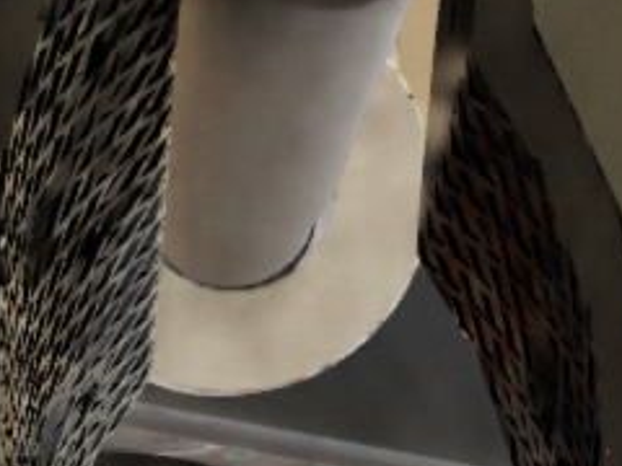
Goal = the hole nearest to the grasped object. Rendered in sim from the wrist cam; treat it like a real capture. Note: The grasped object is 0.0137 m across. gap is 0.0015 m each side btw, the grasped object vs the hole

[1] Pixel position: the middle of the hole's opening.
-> [233, 184]

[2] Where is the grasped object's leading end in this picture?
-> [231, 200]

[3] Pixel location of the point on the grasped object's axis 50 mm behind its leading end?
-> [270, 40]

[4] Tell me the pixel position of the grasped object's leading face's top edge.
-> [232, 115]

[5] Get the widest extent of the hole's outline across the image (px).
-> 212 px

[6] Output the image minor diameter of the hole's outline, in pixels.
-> 205 px

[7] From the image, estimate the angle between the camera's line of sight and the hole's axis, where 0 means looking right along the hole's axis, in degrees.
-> 4 degrees

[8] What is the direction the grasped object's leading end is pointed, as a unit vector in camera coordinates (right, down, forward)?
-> [-0.11, 0.40, 0.91]

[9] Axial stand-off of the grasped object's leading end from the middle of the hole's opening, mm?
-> Hard to tell from nearly end-on: about 6 to 32 mm. A side view would settle it.

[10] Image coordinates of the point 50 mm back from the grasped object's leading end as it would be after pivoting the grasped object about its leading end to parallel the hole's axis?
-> [254, 146]

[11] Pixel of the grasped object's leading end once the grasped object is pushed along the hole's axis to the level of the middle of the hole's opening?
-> [224, 216]

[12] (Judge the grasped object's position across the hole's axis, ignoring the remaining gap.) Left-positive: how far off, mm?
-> 0.7 mm

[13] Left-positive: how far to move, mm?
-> -0.7 mm

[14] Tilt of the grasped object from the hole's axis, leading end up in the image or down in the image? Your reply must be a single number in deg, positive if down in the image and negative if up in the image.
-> +7

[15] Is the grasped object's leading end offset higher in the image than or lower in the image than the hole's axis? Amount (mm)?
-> lower, 2.5 mm

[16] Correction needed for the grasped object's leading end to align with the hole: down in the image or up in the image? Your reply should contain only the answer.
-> up
